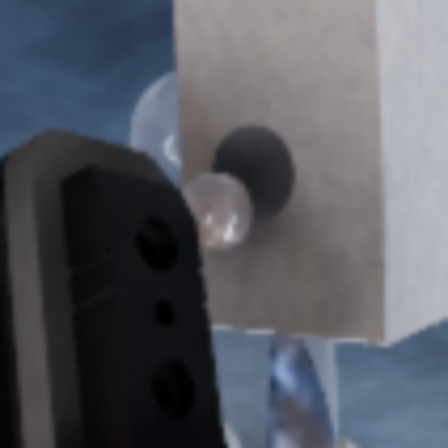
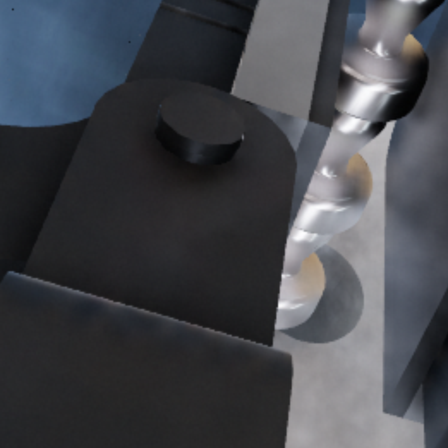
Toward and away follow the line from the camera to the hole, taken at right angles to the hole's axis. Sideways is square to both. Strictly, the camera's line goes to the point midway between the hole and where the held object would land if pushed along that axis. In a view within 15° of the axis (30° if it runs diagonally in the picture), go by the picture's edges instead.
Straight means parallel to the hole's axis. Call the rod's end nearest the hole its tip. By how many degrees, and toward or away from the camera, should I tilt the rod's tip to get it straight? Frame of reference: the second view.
7 degrees, away from the camera.
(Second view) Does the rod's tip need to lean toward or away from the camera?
It needs to lean away from the camera.
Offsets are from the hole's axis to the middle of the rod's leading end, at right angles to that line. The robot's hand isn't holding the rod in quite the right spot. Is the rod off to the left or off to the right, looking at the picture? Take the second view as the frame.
It's off to the left.
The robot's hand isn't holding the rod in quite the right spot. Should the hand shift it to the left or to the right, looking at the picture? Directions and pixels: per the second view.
It should shift it to the right.
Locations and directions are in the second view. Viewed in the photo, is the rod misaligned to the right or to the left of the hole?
Left
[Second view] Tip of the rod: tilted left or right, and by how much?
Right by 6°
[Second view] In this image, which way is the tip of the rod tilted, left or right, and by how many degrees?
Right, 6 degrees
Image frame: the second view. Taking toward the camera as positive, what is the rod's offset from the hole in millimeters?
5.5 mm
